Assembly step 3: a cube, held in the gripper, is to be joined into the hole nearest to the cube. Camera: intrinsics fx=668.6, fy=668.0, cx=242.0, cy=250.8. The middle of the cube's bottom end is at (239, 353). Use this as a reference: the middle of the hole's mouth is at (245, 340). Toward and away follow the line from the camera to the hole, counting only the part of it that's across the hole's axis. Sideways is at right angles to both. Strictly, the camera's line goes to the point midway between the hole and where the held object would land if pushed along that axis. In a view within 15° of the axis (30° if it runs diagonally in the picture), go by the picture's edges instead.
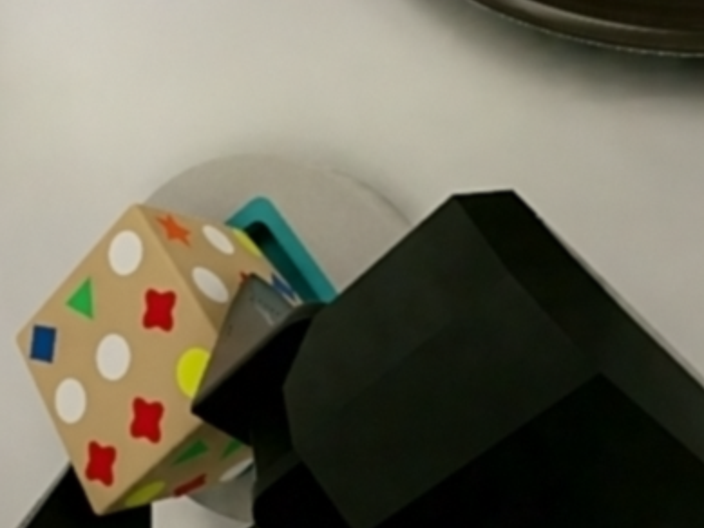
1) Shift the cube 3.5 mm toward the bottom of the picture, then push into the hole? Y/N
No. That move goes the wrong way. Swing the cube's rear end 9.9° toward the bottom of the picture and 3.3° toward the viewer, pivoting on its leading end. Roll it 7.7° clockwise, as seen from its rear end. Move the cube 3.5 mm toward the top of the picture. Then push it straight in.
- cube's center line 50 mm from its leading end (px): (131, 357)
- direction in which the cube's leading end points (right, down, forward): [0.55, 0.11, 0.83]
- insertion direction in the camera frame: [0.45, -0.03, 0.89]
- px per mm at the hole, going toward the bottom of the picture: 3.1
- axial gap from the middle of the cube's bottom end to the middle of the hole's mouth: 6.8 mm
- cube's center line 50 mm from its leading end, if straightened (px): (148, 387)
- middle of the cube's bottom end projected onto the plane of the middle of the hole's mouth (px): (249, 350)
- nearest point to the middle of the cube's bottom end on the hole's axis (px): (235, 343)
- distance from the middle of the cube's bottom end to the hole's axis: 3.5 mm
